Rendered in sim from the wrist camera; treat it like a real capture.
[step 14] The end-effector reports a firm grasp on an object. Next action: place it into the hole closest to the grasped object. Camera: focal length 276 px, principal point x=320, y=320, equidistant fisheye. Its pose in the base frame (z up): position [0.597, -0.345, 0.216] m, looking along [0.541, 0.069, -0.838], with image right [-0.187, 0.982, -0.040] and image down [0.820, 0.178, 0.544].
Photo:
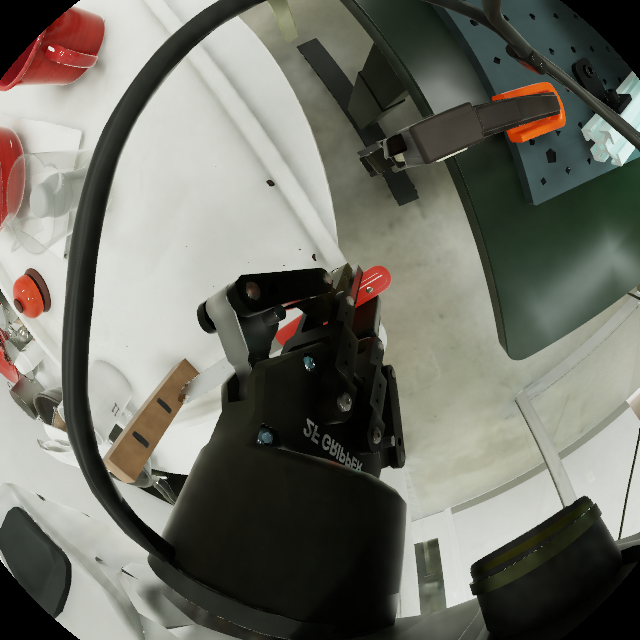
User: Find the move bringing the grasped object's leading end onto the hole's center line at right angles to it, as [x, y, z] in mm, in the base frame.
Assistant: [-2.6, -2.7, 0.3]
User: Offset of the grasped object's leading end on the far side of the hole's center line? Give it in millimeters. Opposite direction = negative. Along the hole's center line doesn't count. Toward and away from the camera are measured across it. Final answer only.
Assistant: +1.9
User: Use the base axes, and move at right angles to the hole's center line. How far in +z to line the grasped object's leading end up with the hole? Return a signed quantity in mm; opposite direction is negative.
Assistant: +0.3
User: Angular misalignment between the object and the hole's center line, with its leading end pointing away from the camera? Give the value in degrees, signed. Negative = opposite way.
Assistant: -4.4
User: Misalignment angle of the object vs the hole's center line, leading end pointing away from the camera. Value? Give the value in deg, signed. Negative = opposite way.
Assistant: -4.4
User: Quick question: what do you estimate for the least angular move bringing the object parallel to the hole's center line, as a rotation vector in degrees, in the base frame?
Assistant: [3, 3, 1]
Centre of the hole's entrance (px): x=164, y=405
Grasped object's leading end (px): x=178, y=401
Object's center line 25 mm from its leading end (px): x=193, y=391
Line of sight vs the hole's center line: 33.0°
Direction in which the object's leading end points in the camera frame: [-0.82, 0.51, 0.27]
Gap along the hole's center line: 23.4 mm
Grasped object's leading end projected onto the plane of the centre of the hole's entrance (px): x=167, y=407
